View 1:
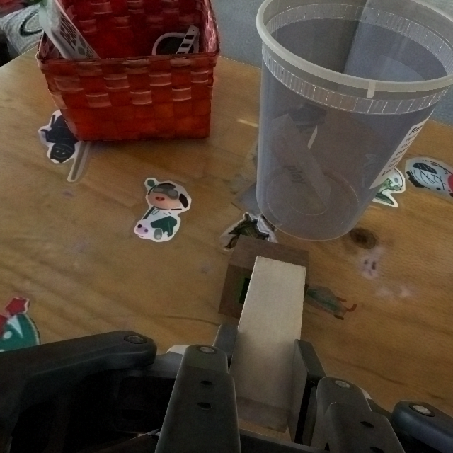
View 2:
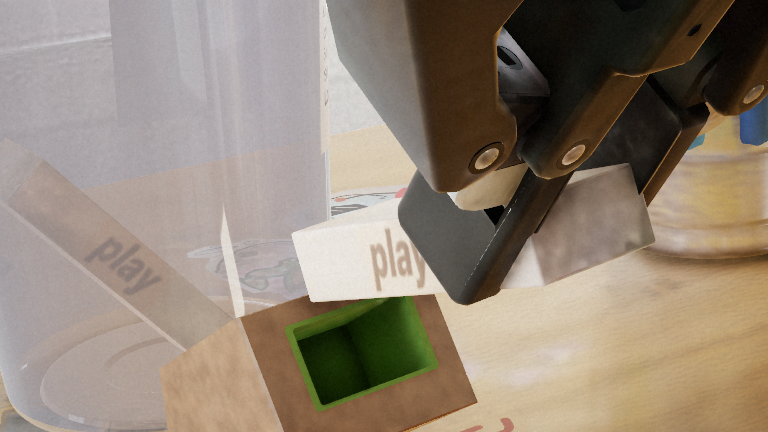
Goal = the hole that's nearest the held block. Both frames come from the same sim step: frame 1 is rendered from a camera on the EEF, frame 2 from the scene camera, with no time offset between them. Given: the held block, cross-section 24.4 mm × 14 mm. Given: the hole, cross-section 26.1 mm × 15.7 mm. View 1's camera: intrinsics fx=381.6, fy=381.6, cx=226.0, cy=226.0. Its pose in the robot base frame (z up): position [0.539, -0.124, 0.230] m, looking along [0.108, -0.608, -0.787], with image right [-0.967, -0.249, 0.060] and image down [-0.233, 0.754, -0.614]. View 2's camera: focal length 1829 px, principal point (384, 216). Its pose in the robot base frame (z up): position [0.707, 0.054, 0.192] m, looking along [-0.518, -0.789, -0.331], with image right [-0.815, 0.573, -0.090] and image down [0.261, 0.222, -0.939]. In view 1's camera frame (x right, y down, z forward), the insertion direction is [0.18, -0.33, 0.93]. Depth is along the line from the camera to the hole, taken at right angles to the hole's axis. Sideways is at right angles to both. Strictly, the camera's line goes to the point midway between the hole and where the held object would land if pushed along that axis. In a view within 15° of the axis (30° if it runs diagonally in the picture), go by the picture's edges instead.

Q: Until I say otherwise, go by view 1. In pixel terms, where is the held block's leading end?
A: (278, 271)
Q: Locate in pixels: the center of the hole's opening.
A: (265, 296)
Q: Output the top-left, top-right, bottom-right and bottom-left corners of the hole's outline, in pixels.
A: (244, 277), (293, 290), (285, 315), (238, 302)
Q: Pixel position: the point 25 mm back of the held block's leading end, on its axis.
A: (272, 306)
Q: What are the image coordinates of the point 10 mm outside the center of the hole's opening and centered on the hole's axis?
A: (263, 306)
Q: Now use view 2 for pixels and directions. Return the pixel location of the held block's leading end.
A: (352, 249)
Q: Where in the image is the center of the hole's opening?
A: (363, 347)
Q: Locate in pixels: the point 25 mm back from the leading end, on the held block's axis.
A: (420, 242)
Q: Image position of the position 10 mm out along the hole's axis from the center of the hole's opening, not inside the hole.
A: (386, 335)
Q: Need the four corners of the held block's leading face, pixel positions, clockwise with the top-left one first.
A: (289, 233), (393, 198), (412, 266), (309, 303)
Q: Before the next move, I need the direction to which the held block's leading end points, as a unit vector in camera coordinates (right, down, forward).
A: [-0.52, 0.07, 0.85]
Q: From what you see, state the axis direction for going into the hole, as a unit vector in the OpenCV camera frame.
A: [-0.44, 0.29, 0.85]
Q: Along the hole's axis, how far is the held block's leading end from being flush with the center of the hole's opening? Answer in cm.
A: 0.46 cm
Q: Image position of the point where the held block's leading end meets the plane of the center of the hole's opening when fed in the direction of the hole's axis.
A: (342, 256)
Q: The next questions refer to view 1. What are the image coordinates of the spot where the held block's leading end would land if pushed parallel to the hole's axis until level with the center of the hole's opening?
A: (279, 267)
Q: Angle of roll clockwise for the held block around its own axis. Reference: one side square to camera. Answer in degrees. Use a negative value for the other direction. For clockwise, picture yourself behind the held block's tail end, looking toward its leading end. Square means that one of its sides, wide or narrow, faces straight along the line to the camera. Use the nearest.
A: 3
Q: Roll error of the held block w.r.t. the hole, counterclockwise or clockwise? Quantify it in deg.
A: 1° counterclockwise
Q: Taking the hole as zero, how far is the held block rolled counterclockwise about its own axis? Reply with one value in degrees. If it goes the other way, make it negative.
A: 1
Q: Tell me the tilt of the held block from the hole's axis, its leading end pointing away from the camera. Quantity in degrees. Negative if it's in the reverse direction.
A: -13
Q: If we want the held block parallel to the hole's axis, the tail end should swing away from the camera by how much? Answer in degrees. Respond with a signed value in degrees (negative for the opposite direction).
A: -13
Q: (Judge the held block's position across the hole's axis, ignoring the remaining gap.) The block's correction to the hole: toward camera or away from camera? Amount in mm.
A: Away from camera, 17.9 mm.
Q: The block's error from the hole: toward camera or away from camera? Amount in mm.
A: Toward camera, 17.9 mm.
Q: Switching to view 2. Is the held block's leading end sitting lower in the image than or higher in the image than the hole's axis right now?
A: Higher
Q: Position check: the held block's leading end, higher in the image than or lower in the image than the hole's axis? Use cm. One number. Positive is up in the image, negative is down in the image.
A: 1.74
